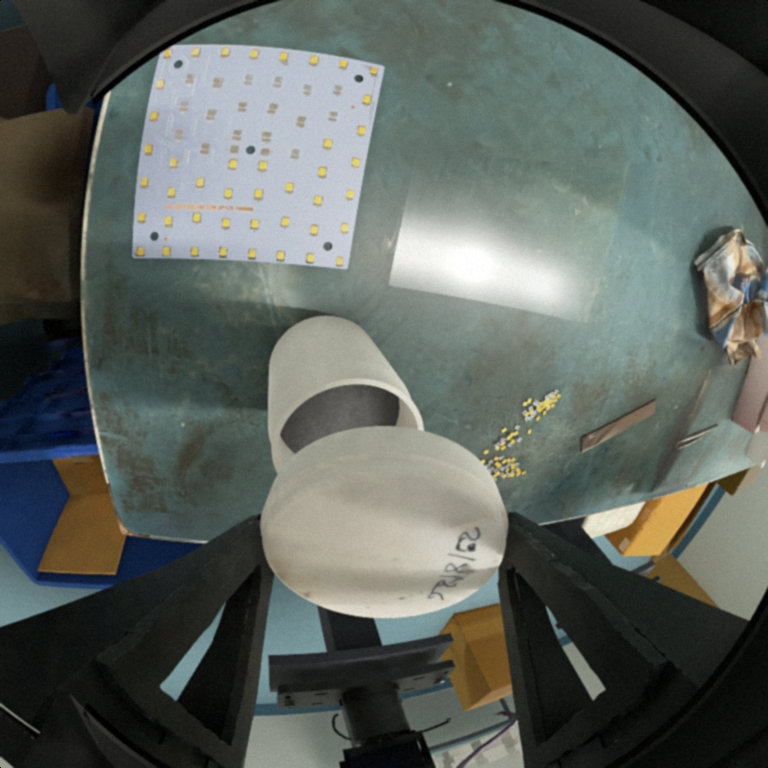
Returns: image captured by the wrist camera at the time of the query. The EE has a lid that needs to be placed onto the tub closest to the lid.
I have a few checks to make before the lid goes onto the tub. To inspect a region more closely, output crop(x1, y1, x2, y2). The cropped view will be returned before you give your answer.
crop(260, 330, 600, 670)
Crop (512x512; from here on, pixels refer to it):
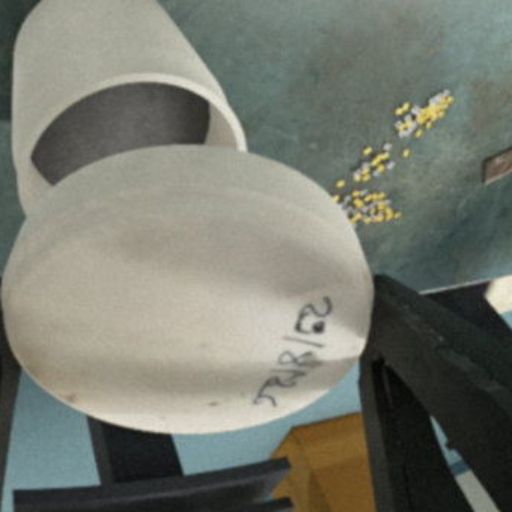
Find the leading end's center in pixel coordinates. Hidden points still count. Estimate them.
(187, 285)
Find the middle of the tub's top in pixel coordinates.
(135, 179)
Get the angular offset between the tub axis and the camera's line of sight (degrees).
38.3°
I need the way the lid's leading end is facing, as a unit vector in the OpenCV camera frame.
[0.01, -0.46, 0.89]
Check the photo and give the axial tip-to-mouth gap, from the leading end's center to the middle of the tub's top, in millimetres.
34 mm
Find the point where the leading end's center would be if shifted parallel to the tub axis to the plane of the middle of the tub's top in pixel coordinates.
(147, 177)
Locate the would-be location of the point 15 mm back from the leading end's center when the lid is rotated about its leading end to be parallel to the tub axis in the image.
(212, 349)
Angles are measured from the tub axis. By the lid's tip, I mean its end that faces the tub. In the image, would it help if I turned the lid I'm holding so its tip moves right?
No
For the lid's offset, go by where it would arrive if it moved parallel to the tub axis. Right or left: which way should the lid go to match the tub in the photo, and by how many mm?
Left, 3 mm
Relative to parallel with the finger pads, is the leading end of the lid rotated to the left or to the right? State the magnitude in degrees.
0.0°
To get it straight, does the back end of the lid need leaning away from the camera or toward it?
Away from the camera
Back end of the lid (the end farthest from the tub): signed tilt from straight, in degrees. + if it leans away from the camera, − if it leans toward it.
-4.0°
